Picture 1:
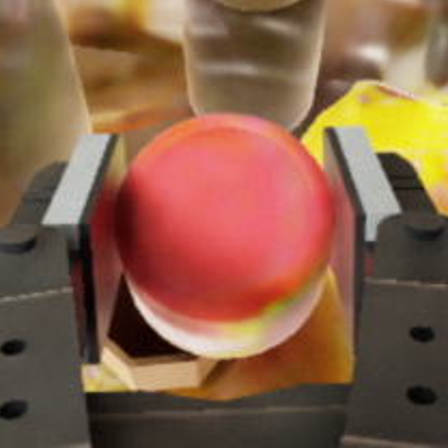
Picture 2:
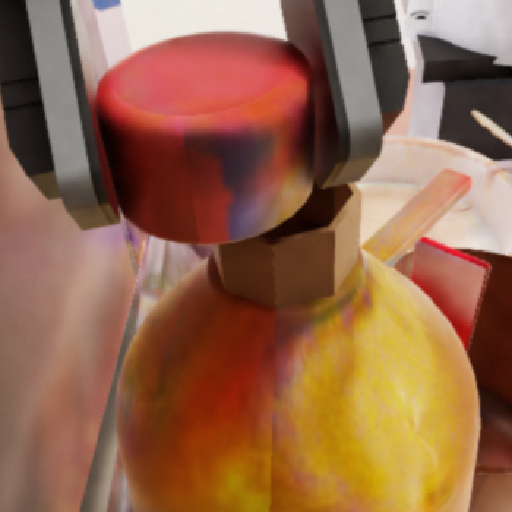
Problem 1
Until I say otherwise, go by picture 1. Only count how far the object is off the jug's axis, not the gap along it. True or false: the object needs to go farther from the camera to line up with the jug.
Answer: False

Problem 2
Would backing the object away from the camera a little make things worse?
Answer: Yes

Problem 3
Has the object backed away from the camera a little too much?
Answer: Yes

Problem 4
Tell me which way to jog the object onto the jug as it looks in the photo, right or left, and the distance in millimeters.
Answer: Left, 12.6 millimeters

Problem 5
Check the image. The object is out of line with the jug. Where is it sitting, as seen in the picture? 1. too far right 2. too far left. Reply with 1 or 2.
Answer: 1

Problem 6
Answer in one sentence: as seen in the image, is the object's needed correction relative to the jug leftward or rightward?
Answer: Its needed correction is leftward.
